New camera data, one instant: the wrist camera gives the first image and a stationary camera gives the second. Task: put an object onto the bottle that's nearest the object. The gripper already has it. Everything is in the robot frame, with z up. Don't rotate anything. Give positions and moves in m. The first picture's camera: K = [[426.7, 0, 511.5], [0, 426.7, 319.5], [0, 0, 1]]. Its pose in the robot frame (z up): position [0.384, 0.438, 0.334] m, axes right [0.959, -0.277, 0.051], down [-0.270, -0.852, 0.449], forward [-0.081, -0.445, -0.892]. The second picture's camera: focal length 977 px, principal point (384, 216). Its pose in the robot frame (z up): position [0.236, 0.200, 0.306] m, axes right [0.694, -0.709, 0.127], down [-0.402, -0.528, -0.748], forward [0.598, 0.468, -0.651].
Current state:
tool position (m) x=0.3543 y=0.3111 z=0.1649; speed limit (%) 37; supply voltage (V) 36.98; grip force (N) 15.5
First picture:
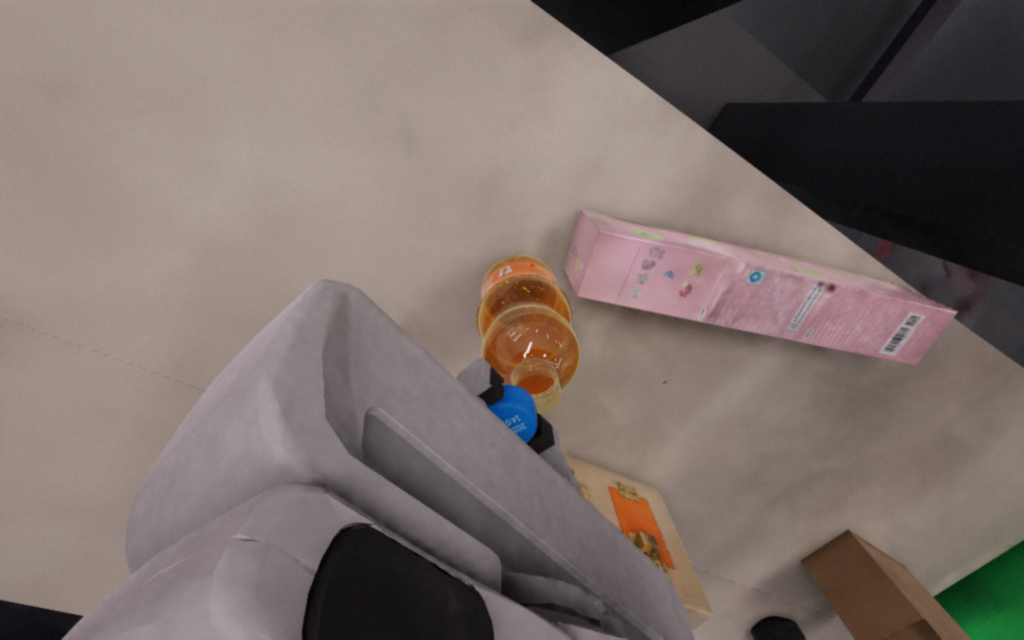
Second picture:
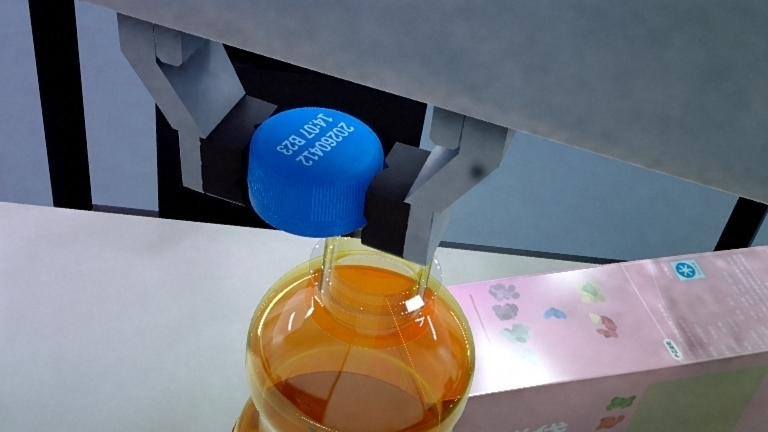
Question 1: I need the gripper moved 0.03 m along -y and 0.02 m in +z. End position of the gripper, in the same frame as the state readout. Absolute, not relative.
x=0.3543 y=0.2811 z=0.1849

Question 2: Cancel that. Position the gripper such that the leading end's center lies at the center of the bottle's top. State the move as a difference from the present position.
x=0.0146 y=-0.0086 z=-0.0210
